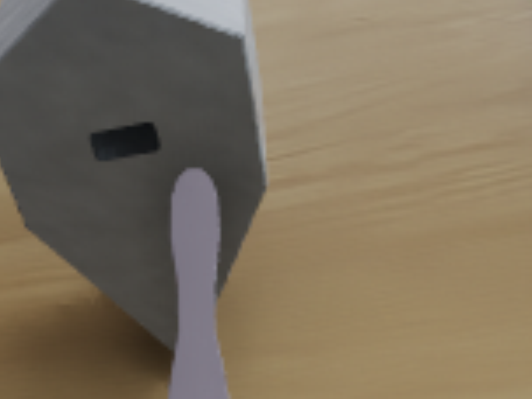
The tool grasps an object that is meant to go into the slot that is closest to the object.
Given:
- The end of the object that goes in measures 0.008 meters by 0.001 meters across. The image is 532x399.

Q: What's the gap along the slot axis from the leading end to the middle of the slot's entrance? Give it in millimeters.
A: 18.9 mm
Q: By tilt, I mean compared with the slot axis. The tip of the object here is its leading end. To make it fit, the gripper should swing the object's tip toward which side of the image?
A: Right
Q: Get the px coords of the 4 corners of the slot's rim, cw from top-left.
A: (87, 133), (154, 121), (161, 150), (96, 162)
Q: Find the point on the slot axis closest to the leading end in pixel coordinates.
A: (117, 199)
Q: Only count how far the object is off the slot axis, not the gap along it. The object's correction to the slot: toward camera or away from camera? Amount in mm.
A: Away from camera, 7.3 mm.
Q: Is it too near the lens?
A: Yes
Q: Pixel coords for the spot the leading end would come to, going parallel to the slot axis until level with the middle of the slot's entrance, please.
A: (195, 112)
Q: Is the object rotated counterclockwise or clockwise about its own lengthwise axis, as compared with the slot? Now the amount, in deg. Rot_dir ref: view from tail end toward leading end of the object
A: clockwise, 9 degrees
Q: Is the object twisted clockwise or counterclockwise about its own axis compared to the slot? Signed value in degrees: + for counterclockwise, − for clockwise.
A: -9
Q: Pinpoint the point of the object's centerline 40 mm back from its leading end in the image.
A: (197, 363)
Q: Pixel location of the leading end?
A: (193, 169)
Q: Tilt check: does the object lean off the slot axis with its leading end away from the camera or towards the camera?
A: towards
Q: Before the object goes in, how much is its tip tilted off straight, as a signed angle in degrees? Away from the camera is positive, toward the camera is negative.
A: -11°
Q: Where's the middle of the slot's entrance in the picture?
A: (124, 142)
